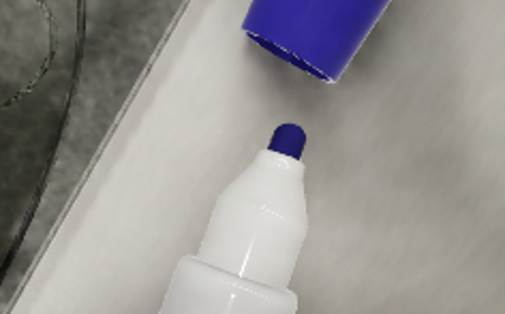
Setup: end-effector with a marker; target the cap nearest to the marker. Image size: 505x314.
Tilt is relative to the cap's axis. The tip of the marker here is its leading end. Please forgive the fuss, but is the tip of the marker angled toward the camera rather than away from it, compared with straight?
No
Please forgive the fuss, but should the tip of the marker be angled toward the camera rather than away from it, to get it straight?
Yes
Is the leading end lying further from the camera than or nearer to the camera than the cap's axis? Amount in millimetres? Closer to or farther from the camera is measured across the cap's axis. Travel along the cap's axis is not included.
Hard to tell from this view: probably between 14.0 mm nearer and 1.0 mm nearer. I'd look again from closer, or from another side.
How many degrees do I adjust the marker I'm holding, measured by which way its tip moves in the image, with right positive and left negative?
9°
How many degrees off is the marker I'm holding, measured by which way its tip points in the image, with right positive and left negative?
-9°
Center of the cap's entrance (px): (287, 57)
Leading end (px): (294, 125)
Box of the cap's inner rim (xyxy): [245, 32, 329, 80]
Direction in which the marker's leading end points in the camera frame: [0.34, -0.94, 0.07]
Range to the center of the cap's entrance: 8.6 cm
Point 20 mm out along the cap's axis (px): (219, 180)
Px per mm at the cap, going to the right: 7.1
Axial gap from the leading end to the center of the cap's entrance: 7.8 mm
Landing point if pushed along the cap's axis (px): (322, 74)
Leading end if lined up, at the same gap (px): (260, 106)
